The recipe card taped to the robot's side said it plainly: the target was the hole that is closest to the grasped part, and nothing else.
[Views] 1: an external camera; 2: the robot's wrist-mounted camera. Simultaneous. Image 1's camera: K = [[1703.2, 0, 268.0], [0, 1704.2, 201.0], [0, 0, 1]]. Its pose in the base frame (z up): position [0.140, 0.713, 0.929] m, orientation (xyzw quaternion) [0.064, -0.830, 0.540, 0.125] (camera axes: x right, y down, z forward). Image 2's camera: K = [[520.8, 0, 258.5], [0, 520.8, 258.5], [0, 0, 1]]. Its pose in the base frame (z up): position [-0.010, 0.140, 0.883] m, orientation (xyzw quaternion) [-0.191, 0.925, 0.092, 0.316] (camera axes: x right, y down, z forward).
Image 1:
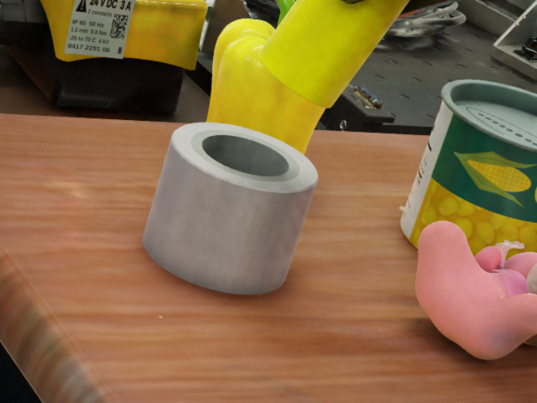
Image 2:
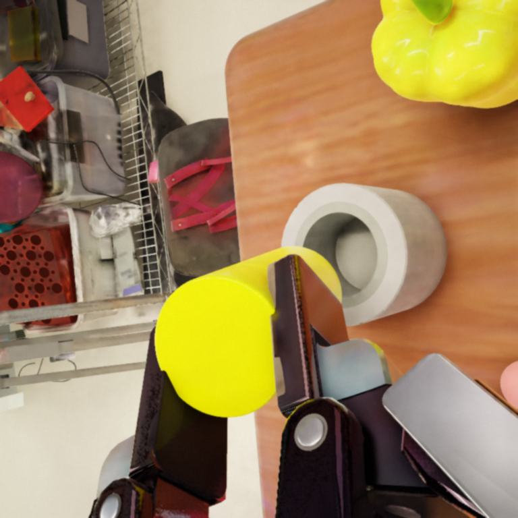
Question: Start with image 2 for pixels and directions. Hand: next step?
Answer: Tilt the grasped part's tail end 7° toward the top of the picture and 18° to the far side, pivoting on its leading end. Shift the grasped part 11 mm toward the top of the picture and 2 mm to the far side. Then guide it straight in.
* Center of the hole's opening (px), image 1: (245,155)
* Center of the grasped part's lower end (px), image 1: (294,81)
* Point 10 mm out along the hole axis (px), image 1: (253,128)
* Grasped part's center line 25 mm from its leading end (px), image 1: (338,19)
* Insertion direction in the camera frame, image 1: [-0.28, 0.88, 0.39]
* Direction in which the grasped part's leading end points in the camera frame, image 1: [-0.57, 0.78, 0.26]
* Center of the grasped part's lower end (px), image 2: (294,293)
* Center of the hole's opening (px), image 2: (337,255)
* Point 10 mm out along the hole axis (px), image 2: (323,256)
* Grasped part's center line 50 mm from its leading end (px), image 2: (232,336)
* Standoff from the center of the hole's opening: 33 mm
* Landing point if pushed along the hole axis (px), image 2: (346,284)
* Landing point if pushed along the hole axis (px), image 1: (266,170)
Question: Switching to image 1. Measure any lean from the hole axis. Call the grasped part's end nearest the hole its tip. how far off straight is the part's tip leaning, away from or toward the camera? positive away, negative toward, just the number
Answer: -6°
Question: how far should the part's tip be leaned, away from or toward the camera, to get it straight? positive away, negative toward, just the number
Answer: +6°
